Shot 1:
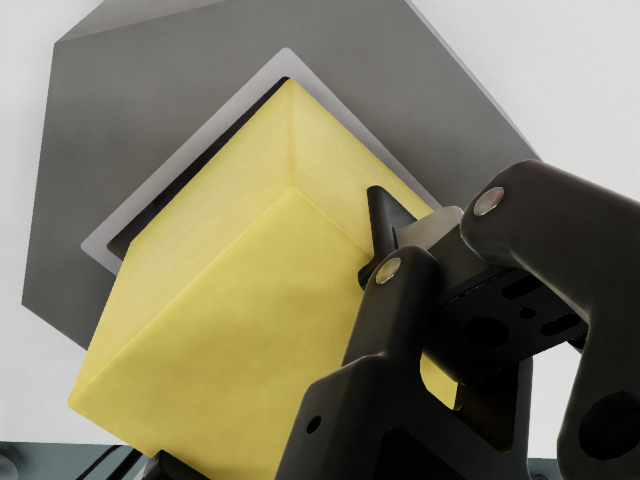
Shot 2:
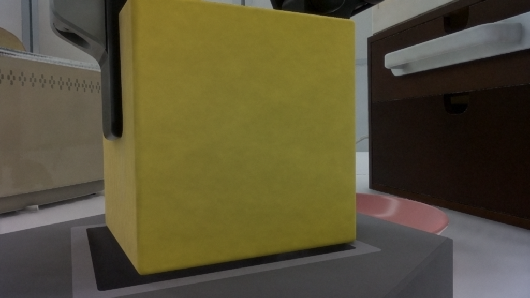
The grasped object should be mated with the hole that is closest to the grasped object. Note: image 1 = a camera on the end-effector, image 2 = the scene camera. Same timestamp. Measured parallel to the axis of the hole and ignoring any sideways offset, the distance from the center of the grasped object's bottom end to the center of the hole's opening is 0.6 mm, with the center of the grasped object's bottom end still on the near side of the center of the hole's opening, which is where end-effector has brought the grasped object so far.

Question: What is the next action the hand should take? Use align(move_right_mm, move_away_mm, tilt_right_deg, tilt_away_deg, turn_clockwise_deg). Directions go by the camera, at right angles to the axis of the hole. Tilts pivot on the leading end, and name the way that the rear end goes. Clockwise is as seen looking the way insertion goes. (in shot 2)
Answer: align(-4.2, -1.7, -1, 0, 2)

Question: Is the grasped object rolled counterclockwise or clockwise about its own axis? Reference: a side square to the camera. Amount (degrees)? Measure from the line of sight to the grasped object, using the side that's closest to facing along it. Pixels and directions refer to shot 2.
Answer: Counterclockwise, 21°

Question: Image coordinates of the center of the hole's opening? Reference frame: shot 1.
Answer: [282, 247]

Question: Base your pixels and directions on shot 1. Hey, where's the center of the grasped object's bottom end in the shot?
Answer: [294, 237]

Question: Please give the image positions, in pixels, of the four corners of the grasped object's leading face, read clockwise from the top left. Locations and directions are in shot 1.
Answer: [290, 75], [457, 232], [297, 367], [129, 242]

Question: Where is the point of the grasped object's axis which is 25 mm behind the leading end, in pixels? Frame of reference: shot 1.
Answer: [295, 289]

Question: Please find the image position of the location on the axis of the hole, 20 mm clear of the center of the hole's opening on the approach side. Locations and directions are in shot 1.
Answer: [281, 290]

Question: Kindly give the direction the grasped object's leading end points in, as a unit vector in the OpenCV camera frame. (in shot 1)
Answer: [-0.04, -0.48, 0.88]

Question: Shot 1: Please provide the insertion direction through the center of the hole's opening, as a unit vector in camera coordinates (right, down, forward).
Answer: [-0.03, -0.49, 0.87]

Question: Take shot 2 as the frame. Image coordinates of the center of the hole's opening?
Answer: [205, 237]

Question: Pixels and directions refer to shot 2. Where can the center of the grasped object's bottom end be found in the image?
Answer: [219, 233]

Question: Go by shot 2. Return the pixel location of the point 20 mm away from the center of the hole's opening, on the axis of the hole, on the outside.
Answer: [203, 171]

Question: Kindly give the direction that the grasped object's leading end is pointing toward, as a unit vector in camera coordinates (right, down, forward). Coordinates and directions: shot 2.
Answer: [0.01, 1.00, 0.04]

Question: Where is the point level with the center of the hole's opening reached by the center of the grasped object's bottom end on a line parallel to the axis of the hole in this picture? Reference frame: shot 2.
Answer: [219, 234]

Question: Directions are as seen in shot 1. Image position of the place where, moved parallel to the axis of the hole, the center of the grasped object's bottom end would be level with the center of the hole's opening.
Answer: [294, 236]

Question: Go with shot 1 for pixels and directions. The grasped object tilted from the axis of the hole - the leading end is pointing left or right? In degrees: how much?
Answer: 0°

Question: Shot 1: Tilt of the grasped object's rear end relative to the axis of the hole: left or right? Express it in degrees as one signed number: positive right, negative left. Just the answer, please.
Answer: 0
